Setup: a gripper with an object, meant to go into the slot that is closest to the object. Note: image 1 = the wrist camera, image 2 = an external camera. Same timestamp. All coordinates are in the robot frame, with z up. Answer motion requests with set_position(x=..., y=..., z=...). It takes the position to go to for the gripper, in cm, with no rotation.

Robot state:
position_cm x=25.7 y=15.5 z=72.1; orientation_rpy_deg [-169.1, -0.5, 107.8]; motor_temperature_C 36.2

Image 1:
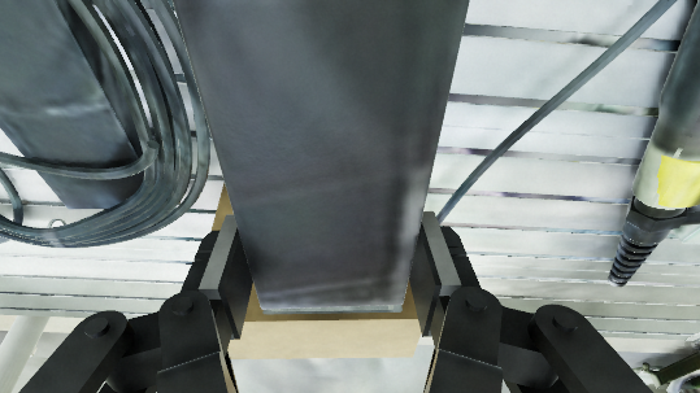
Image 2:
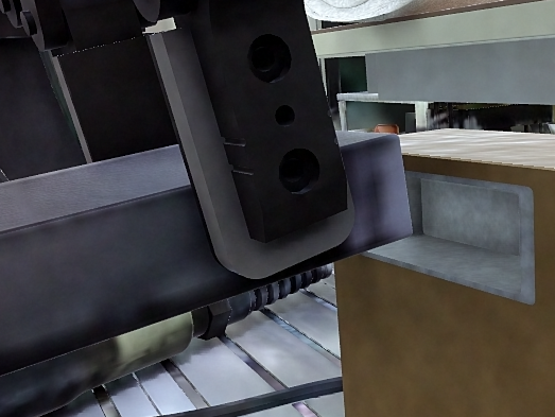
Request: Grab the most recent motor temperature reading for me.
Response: 36.2 C
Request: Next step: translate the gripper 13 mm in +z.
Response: set_position(x=25.7, y=15.5, z=73.4)
